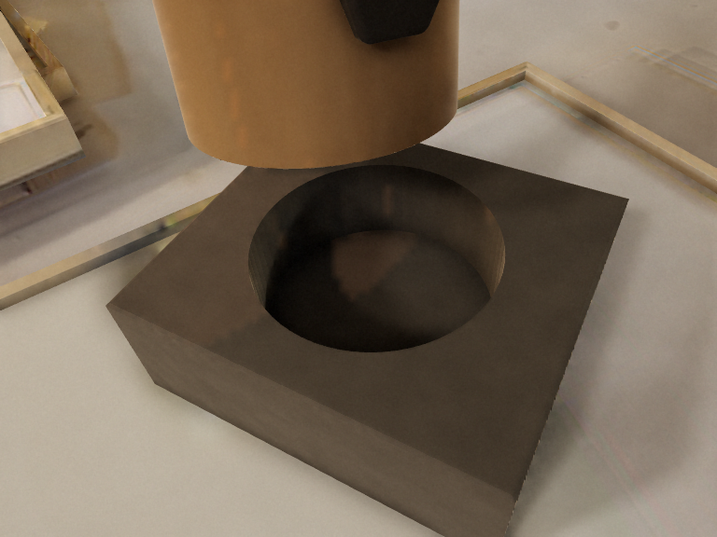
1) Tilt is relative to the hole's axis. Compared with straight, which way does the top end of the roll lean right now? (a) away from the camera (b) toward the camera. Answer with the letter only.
a
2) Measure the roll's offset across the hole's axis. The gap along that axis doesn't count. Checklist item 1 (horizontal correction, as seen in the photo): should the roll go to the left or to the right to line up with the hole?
Right
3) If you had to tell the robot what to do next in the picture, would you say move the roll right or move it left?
I'd say move it right.
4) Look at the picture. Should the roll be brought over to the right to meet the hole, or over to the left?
right
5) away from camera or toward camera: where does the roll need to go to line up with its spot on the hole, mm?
toward camera, 19.9 mm
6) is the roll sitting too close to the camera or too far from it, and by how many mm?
too far from the camera, 19.9 mm
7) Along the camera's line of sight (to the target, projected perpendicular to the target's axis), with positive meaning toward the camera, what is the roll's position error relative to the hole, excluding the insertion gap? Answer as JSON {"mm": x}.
{"mm": -19.9}
